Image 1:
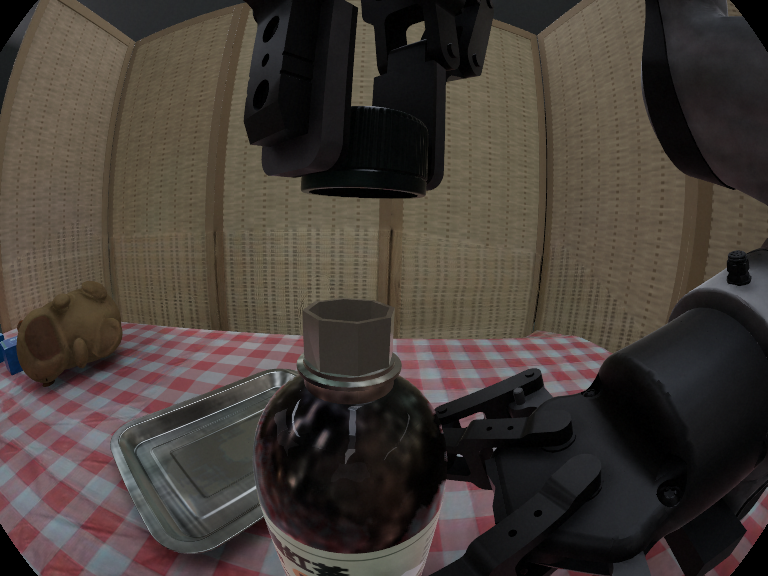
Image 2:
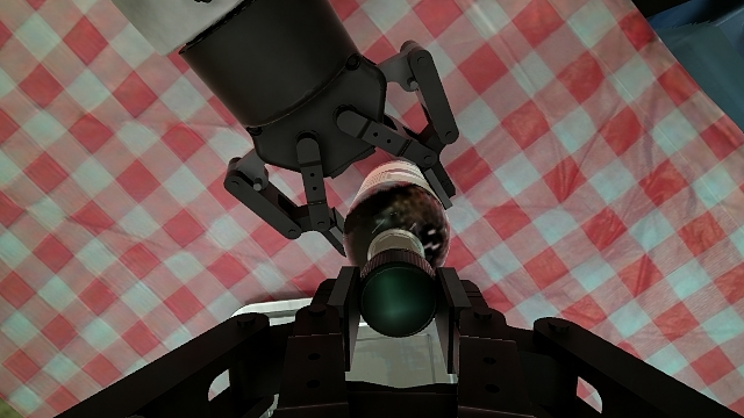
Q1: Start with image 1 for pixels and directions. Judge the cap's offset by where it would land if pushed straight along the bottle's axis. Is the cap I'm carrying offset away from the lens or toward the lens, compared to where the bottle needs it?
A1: It's offset toward the lens.
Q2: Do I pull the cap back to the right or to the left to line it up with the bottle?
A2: left
